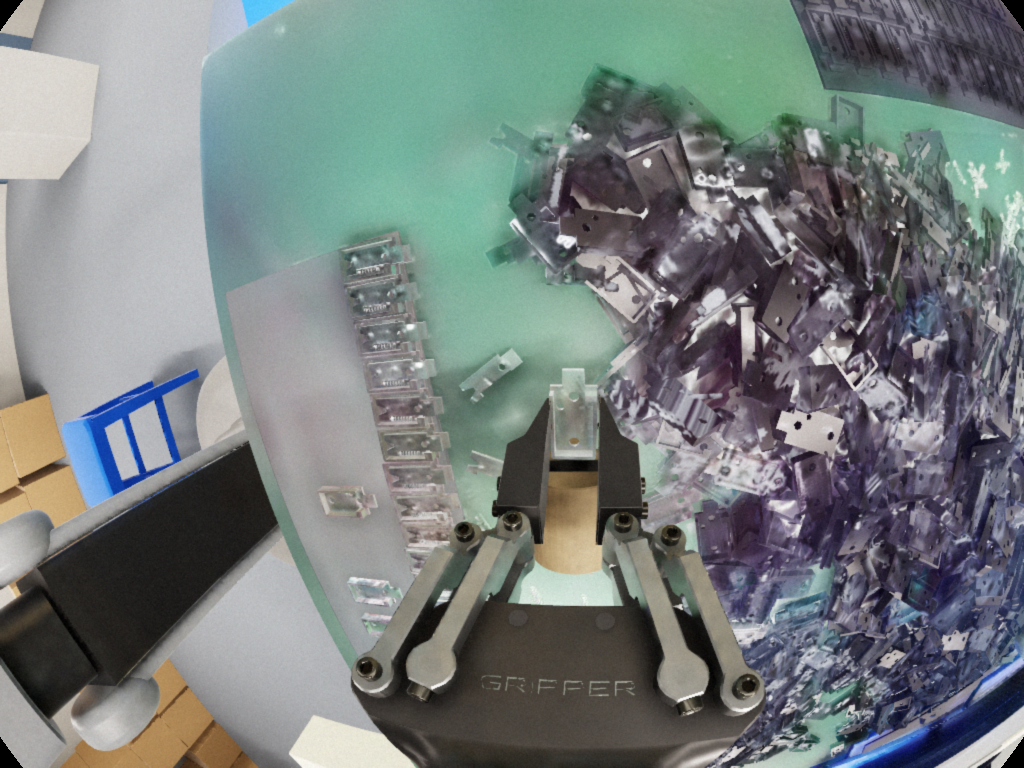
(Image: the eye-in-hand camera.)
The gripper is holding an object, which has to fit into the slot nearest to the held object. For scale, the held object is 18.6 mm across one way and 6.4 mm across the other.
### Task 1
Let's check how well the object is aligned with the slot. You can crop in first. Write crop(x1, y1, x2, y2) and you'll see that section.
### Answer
crop(500, 380, 650, 530)
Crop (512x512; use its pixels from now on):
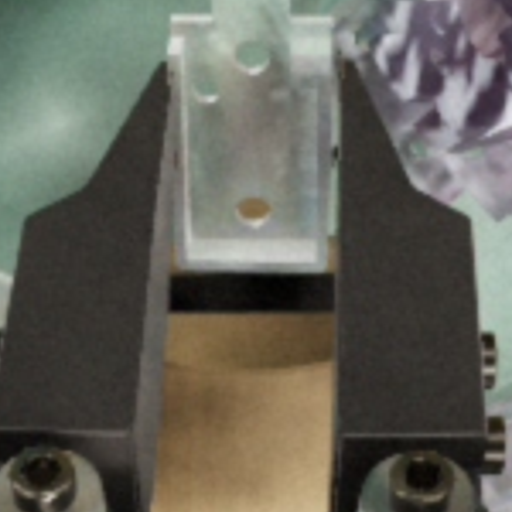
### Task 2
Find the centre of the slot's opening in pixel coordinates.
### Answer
(255, 292)
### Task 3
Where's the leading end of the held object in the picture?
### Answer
(252, 256)
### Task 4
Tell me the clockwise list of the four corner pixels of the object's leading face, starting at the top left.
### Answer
(179, 241), (328, 243), (328, 272), (174, 269)
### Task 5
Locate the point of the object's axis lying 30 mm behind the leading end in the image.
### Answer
(250, 35)
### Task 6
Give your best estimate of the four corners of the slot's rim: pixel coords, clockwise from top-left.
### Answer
(169, 276), (345, 274), (346, 309), (161, 311)
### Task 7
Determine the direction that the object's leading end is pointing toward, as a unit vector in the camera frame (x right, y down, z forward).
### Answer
[0.08, 0.91, 0.41]
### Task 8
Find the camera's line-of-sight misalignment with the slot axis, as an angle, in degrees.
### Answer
65 degrees
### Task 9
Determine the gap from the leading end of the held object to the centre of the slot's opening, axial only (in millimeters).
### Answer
5 mm
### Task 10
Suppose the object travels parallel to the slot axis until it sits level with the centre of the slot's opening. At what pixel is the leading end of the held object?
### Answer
(253, 290)
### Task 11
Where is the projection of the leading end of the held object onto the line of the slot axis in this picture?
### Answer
(254, 259)
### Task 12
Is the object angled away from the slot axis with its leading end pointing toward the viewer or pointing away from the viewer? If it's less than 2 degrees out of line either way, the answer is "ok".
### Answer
away
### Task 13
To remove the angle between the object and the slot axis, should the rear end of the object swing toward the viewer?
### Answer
no
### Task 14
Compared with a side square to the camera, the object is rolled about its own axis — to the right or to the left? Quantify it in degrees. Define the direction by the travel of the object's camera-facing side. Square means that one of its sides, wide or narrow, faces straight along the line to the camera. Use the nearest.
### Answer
left, 3 degrees
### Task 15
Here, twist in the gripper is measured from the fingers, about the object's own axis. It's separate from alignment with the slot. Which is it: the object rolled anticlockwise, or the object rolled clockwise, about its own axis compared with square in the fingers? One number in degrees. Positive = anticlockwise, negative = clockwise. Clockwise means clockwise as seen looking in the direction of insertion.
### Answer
-2
